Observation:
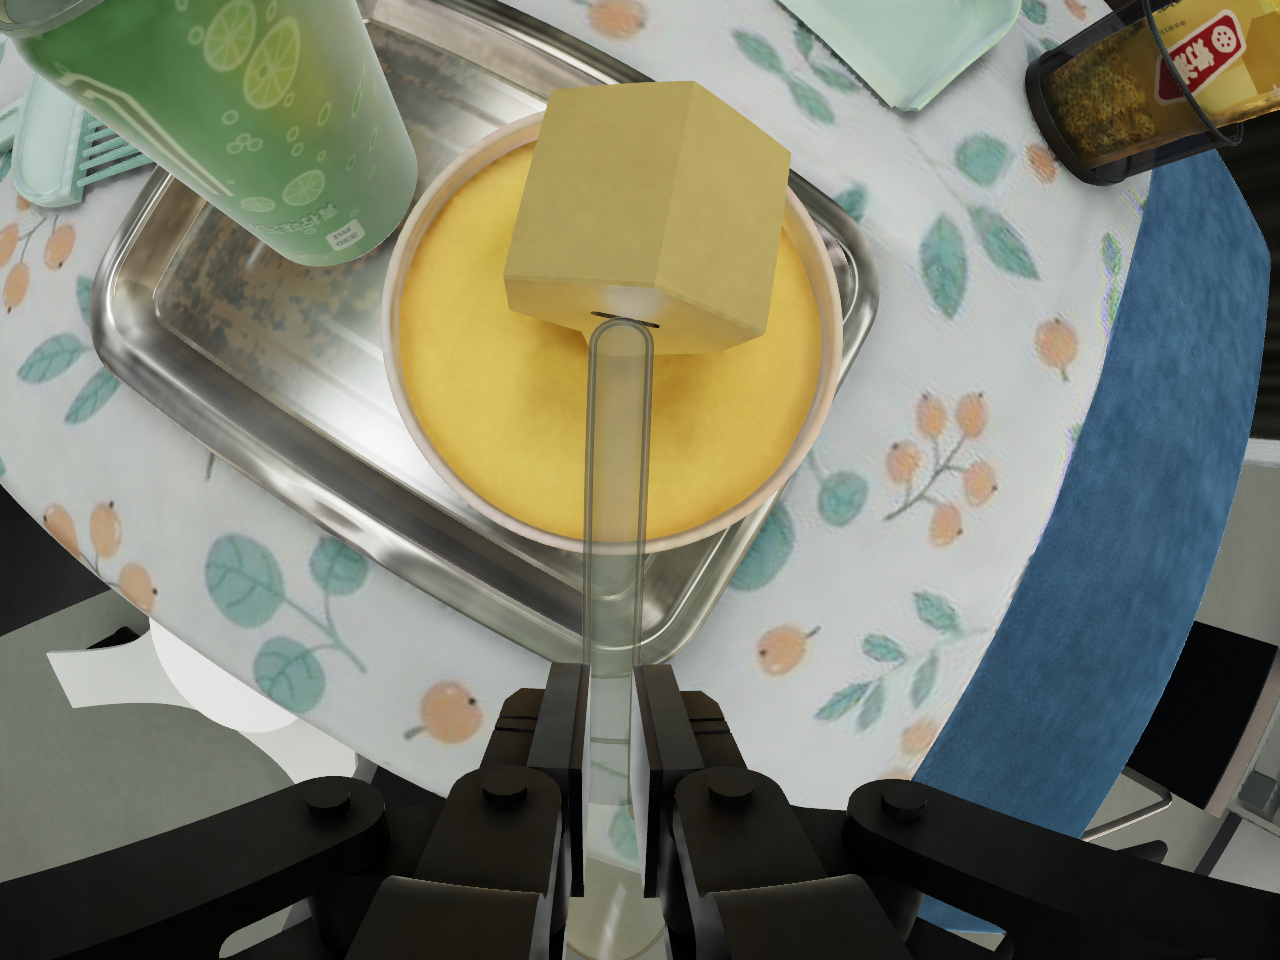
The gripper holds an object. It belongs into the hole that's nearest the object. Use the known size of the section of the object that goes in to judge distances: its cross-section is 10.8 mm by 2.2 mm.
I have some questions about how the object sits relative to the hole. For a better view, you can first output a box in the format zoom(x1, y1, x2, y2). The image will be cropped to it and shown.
zoom(510, 290, 770, 550)
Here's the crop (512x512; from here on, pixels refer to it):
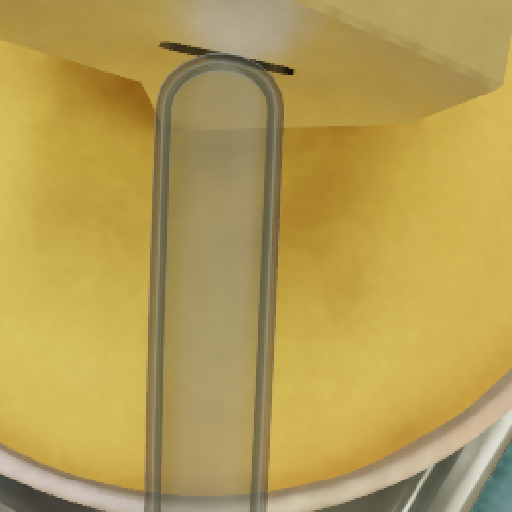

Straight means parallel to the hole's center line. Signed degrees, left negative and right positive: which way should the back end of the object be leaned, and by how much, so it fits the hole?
-8°

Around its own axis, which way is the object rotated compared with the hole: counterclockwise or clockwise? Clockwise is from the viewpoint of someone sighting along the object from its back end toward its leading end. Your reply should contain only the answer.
counterclockwise

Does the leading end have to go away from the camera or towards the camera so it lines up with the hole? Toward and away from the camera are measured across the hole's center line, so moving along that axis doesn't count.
away

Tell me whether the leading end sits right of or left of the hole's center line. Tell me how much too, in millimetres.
left, 0.6 mm
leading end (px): x=221, y=54
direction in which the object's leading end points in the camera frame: [0.03, -1.00, -0.03]

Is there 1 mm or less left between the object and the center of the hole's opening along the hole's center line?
yes
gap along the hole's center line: 0.3 mm
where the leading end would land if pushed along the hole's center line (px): x=222, y=51
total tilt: 9°
